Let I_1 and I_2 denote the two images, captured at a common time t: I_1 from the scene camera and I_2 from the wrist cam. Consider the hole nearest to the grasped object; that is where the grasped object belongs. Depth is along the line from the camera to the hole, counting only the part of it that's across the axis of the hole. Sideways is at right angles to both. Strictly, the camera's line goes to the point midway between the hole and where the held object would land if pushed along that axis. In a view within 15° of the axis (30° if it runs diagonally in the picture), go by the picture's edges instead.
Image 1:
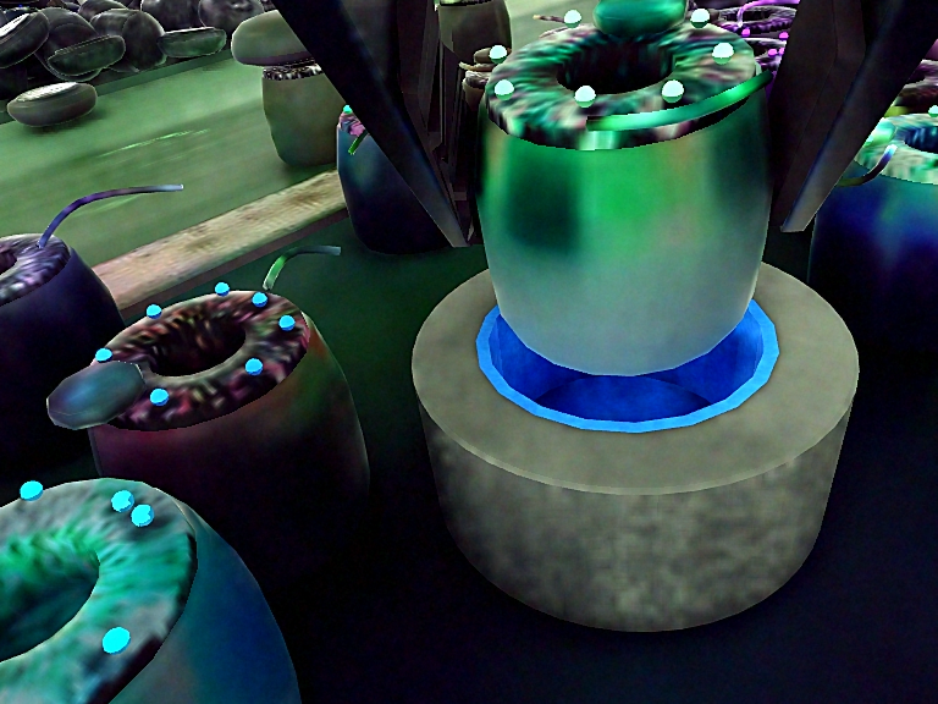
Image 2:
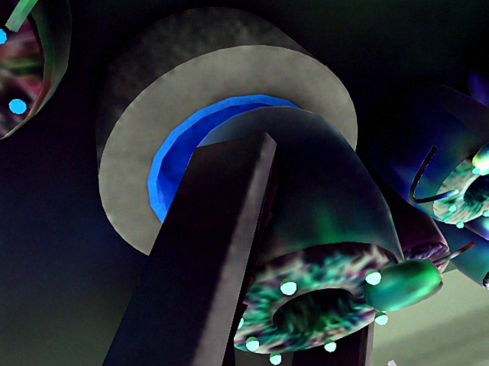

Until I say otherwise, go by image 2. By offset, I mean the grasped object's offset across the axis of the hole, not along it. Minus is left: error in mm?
7.6 mm

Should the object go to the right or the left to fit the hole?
It should go to the left.

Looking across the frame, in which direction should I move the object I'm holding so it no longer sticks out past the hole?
To the left.

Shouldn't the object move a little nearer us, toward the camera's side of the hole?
No

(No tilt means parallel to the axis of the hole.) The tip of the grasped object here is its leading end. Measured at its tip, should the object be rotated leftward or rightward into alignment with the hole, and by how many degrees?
Leftward, 8.4°
